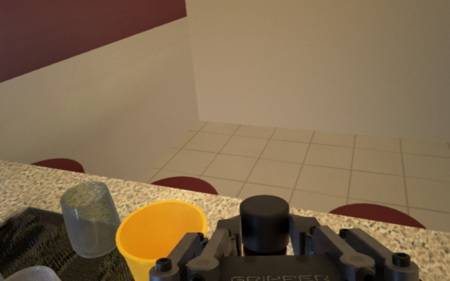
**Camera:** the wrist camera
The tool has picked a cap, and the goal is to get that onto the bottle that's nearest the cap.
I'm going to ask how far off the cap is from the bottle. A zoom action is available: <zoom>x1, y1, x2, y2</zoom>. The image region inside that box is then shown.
<zoom>210, 181, 310, 281</zoom>
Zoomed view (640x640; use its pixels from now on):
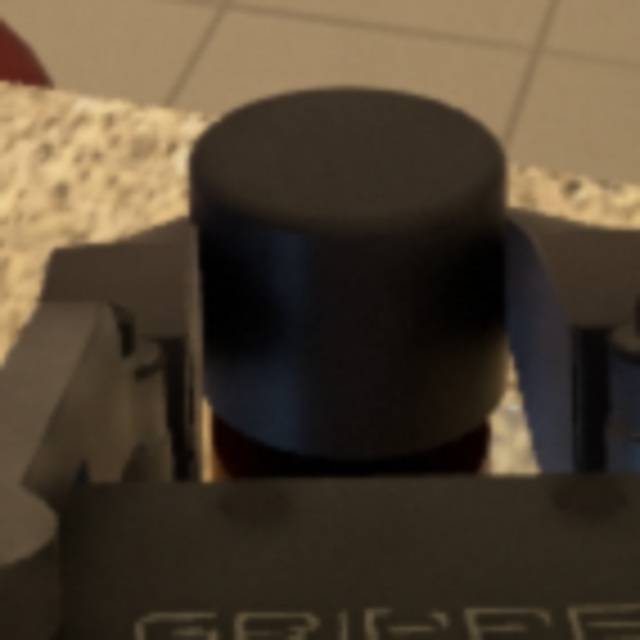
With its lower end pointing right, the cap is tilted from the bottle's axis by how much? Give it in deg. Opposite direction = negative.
0
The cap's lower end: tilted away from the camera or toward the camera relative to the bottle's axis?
Toward
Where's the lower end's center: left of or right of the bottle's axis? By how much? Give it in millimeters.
0 mm
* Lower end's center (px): [351, 368]
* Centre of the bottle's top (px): [348, 414]
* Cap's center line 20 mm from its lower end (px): [346, 186]
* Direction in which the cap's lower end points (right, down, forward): [0.05, 0.96, 0.27]
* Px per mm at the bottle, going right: 10.1
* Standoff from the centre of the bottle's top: 4 mm
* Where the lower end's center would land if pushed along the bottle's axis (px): [352, 400]
